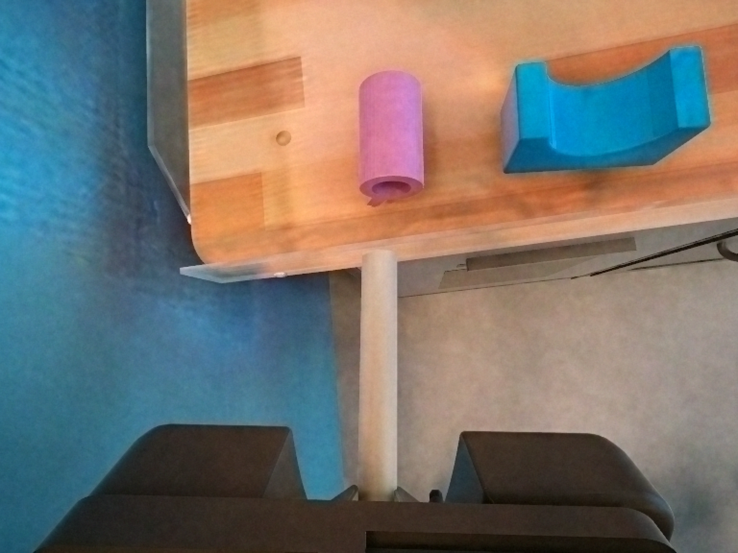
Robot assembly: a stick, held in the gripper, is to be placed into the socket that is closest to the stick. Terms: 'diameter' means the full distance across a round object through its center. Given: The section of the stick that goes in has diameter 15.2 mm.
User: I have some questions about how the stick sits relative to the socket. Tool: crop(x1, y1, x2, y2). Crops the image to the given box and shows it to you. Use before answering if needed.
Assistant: crop(230, 120, 470, 360)
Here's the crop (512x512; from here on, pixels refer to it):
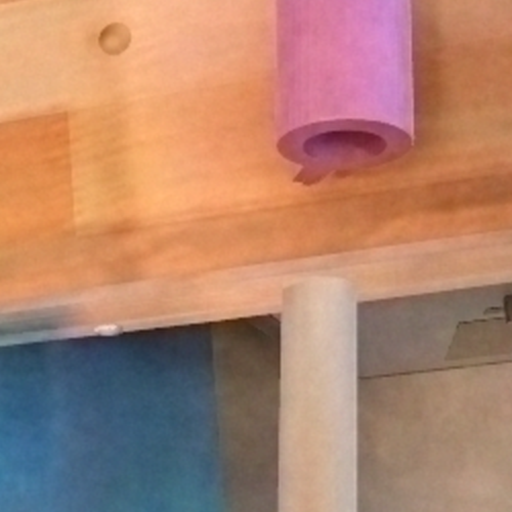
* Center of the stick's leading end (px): (319, 284)
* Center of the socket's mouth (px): (344, 146)
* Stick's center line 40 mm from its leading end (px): (316, 487)
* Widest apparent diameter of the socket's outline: 84 px
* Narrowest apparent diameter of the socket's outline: 31 px
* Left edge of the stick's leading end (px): (282, 284)
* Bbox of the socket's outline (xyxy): [302, 130, 386, 161]
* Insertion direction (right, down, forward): [-0.01, -0.99, 0.13]
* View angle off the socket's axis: 69 degrees
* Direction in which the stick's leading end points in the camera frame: [0.02, -0.98, 0.18]
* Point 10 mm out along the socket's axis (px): (345, 197)
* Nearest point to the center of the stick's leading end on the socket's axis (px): (346, 272)
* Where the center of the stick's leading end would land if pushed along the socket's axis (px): (318, 167)
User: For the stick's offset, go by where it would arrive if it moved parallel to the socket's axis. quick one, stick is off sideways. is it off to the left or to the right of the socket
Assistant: to the left
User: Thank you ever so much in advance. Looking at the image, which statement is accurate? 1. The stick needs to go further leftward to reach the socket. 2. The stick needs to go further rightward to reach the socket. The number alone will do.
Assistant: 2
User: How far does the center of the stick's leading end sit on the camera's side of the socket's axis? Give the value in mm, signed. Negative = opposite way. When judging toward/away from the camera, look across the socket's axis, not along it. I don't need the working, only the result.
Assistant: -11.0
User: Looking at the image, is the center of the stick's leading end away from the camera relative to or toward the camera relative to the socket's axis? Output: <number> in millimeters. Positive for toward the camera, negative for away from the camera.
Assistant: -11.0
